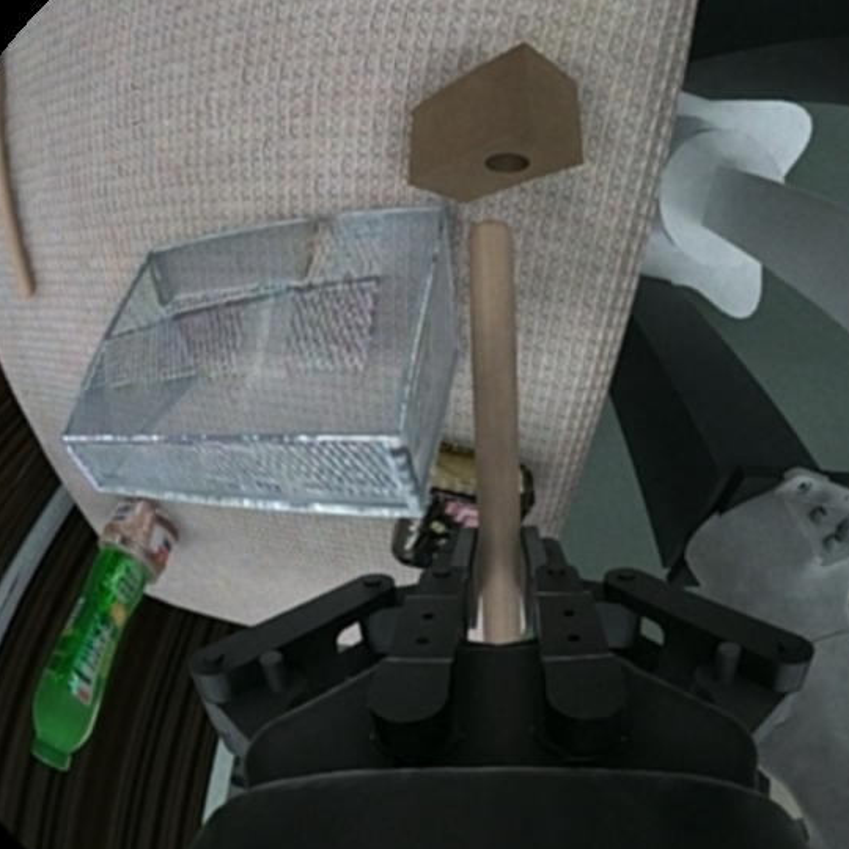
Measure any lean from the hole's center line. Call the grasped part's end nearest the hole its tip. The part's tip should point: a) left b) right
b
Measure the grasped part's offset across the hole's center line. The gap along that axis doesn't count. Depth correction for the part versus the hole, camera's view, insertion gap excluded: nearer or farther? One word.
farther
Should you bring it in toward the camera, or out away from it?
Out away from it
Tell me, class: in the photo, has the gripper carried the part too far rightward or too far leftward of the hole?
It has carried it too far leftward.
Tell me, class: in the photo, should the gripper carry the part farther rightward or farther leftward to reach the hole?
It should carry it farther rightward.
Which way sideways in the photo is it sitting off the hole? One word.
left
